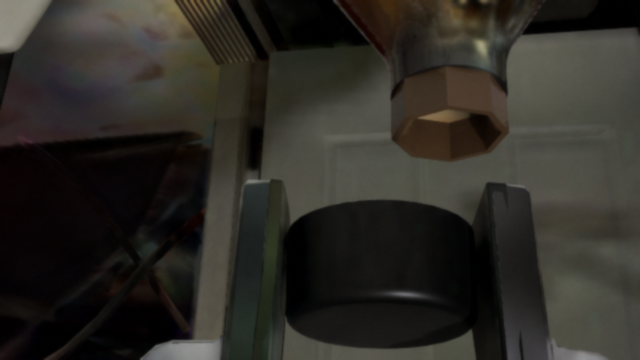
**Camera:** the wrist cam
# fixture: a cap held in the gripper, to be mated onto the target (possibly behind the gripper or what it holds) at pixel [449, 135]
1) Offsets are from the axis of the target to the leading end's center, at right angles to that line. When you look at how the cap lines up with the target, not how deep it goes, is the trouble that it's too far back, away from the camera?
No

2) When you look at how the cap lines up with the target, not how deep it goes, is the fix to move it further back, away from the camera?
Yes

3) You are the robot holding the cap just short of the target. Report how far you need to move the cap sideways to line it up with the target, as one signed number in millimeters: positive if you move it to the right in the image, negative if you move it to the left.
+13.6 mm

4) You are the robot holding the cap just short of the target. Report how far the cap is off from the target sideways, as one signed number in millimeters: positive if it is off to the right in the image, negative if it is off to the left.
-13.6 mm

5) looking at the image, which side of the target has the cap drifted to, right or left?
left
